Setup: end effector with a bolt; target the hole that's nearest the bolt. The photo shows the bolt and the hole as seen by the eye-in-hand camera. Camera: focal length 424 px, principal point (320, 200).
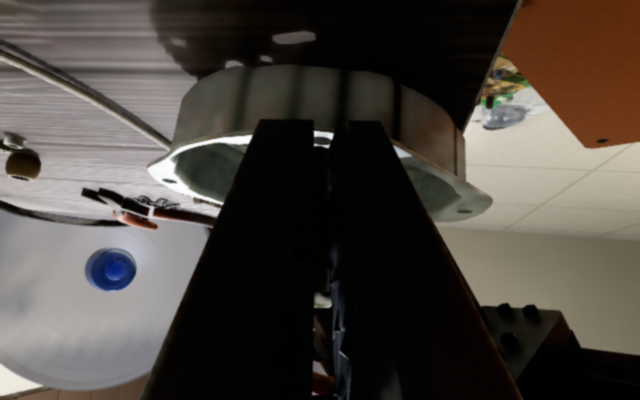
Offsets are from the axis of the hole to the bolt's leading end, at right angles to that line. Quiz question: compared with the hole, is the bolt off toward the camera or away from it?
Toward it
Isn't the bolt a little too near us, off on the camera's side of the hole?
Yes
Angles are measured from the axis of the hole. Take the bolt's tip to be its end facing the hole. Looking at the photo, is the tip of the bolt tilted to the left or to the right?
To the left.
